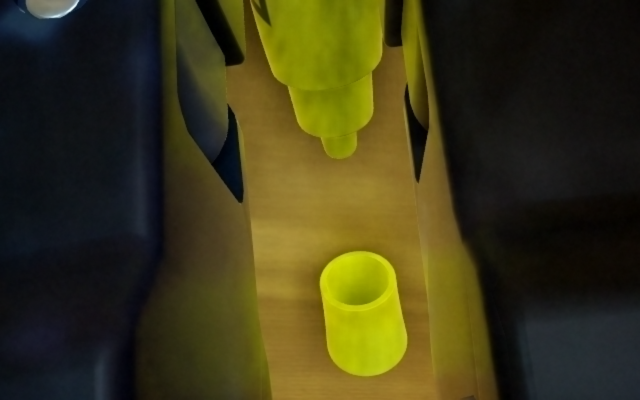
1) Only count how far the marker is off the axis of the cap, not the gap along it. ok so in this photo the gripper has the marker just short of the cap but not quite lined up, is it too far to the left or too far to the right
too far to the right
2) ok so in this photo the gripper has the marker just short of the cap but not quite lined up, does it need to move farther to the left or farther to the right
farther to the left
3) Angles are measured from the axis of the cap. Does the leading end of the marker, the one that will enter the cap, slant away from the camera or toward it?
away
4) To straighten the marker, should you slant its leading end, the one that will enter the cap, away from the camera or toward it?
toward
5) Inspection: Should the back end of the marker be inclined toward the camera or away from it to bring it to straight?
The back end should be inclined 2° away from the camera.
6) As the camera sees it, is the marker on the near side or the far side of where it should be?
the near side
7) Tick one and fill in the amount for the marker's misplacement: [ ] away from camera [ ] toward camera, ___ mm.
Toward camera, 2 mm
